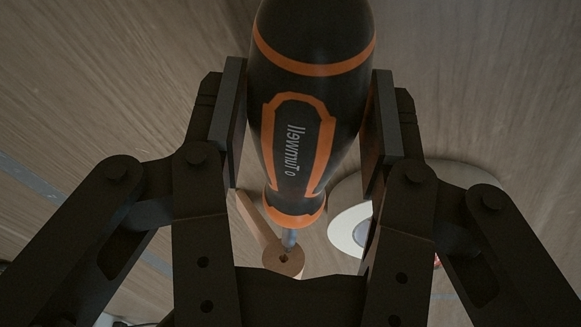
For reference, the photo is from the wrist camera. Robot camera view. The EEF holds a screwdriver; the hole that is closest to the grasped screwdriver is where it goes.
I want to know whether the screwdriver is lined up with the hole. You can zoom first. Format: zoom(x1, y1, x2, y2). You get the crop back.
zoom(230, 200, 330, 300)
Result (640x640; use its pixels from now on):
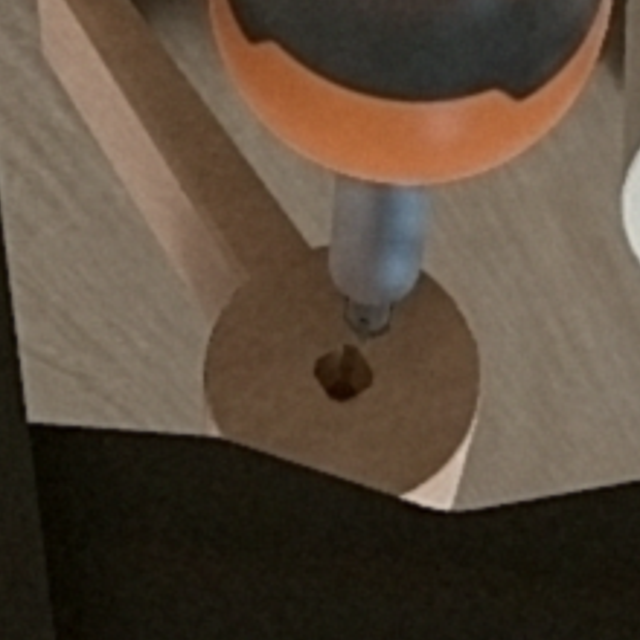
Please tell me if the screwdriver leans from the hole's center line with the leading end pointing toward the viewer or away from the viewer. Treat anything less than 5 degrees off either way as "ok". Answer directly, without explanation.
ok
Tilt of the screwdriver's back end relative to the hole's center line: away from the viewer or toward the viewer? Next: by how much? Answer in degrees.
1 degree toward
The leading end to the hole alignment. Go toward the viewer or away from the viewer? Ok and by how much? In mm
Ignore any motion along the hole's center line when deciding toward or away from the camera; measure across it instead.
1.7 mm toward
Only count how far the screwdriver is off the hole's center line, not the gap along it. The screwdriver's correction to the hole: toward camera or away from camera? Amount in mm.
Toward camera, 1.7 mm.
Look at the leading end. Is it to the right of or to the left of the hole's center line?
right
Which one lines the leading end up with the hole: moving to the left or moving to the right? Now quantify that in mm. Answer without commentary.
1.6 mm left
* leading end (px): (365, 334)
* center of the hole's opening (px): (343, 373)
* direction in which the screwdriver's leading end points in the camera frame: [-0.05, 0.52, 0.86]
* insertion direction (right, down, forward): [-0.06, 0.53, 0.85]
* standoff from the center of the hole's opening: 6.8 mm
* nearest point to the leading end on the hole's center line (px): (347, 348)
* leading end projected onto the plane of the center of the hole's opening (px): (361, 359)
